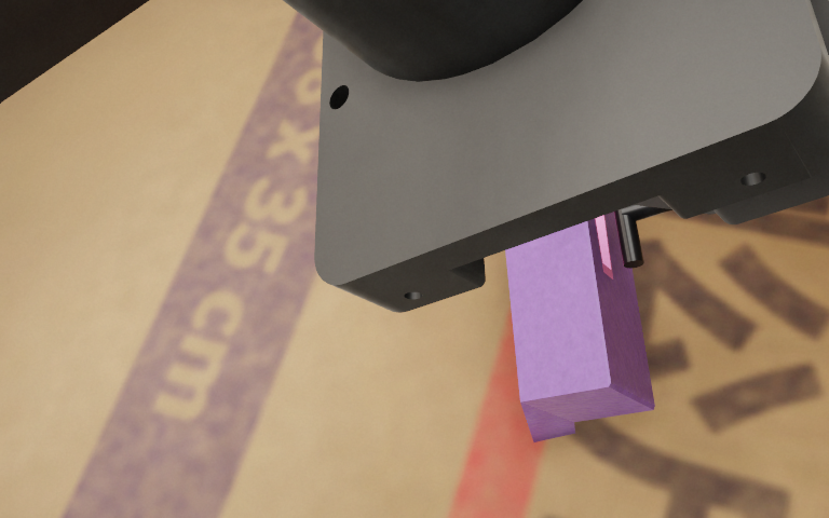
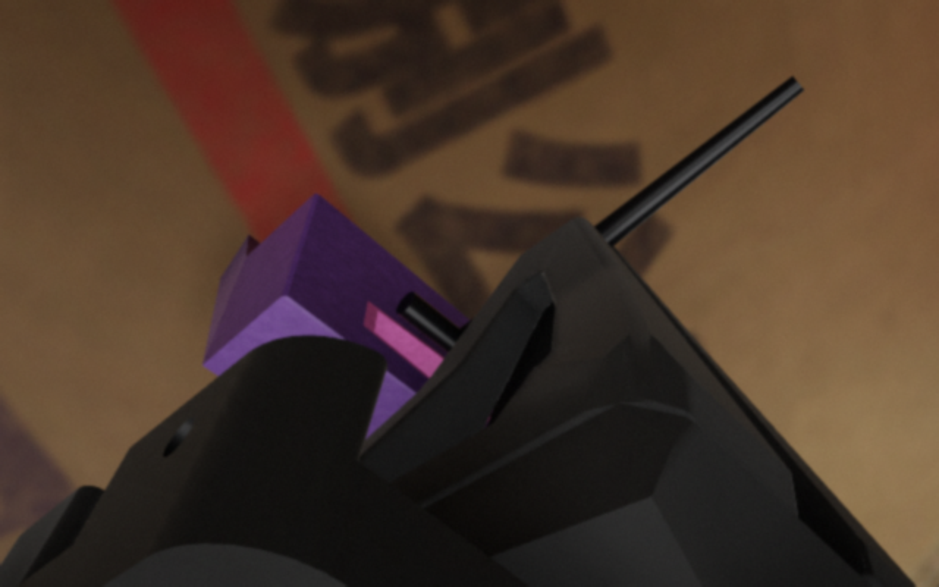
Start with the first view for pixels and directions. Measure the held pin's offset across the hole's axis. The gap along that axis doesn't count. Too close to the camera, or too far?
Too far.

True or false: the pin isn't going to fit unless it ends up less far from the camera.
True

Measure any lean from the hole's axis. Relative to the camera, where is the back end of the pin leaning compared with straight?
Away from the camera

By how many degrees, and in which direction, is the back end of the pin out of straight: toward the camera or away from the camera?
2°, away from the camera

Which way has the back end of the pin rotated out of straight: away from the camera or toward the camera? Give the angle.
Away from the camera, 2°

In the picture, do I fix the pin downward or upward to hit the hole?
Fix it upward in the picture.

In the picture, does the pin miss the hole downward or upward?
It misses downward in the picture.

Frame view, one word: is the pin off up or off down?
down
